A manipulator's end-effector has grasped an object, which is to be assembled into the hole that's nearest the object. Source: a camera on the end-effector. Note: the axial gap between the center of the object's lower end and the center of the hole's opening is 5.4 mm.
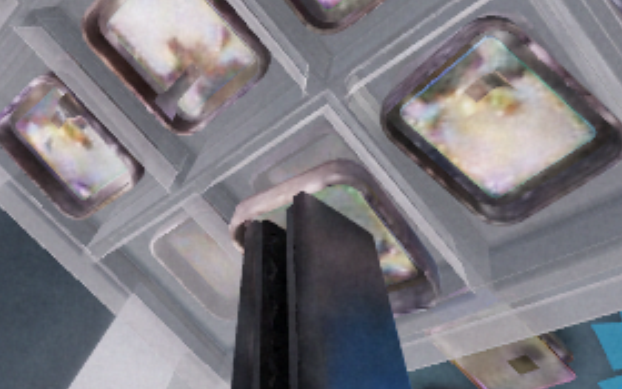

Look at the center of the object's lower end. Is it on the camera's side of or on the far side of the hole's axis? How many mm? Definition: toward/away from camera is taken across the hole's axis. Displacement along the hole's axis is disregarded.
camera's side, 7.9 mm
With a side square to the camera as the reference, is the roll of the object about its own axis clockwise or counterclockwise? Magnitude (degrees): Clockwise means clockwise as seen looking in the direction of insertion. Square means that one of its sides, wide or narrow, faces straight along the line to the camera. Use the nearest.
counterclockwise, 35.6°
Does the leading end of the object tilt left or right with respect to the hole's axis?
left
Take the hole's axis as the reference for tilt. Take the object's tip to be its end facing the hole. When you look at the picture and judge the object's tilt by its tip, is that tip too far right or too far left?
The tip is too far left.
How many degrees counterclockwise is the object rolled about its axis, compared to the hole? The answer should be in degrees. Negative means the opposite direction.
-6.5
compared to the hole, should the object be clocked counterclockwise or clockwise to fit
counterclockwise
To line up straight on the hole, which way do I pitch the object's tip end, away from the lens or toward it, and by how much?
Away from the lens, 4.9°
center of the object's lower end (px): (335,237)
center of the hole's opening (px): (326,243)
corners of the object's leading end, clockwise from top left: (227,203), (354,146), (446,272), (320,308)
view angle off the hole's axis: 42.7°
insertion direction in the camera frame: [0.26, -0.39, 0.88]
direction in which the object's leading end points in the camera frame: [0.19, -0.48, 0.86]
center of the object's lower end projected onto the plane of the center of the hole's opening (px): (337,223)
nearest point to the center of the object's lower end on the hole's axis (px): (324,257)
